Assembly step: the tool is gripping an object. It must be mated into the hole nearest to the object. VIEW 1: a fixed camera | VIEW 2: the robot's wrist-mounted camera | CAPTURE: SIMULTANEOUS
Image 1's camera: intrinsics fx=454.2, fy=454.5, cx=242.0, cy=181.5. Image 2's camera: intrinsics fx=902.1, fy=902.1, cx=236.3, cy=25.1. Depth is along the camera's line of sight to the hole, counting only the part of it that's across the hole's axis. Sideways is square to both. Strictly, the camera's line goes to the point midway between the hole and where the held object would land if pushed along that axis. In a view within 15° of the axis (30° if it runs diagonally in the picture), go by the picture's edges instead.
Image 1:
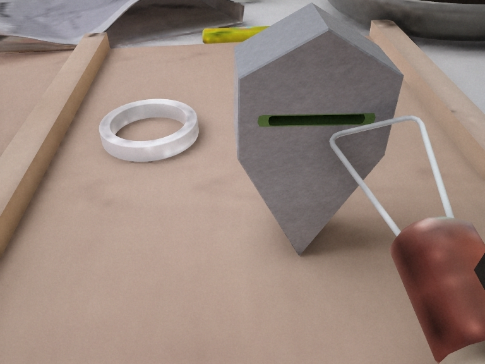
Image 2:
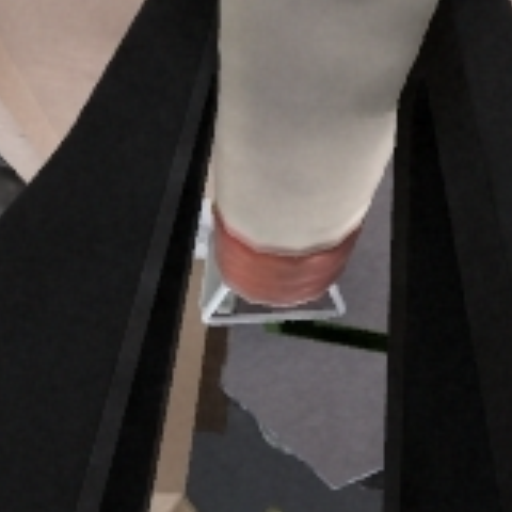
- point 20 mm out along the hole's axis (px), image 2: [367, 336]
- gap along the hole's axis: 2.2 mm
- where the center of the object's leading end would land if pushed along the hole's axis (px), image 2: [271, 318]
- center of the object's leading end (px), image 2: [271, 318]
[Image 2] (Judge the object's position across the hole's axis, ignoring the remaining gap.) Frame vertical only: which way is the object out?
Toward the top
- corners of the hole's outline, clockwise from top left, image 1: [268, 116], [365, 114], [363, 123], [267, 125]
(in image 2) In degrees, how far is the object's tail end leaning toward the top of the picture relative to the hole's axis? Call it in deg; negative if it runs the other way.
9.9
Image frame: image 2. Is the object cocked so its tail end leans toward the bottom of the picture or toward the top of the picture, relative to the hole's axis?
up
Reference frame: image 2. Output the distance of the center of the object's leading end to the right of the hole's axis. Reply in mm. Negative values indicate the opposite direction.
-19.7
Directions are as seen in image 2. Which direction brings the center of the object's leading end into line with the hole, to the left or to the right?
right
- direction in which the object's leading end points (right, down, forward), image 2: [-0.01, 0.49, 0.87]
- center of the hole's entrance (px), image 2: [352, 337]
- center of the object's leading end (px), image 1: [372, 124]
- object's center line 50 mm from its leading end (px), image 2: [282, 262]
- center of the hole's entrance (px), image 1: [316, 120]
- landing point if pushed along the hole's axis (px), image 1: [370, 121]
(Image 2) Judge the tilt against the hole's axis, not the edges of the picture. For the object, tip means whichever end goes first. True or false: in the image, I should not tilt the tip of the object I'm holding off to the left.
False
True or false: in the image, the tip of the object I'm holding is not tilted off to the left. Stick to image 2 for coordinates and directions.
True
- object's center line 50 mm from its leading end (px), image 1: [426, 232]
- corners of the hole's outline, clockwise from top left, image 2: [280, 315], [427, 342], [425, 359], [278, 332]
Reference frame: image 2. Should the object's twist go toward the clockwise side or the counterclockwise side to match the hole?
clockwise
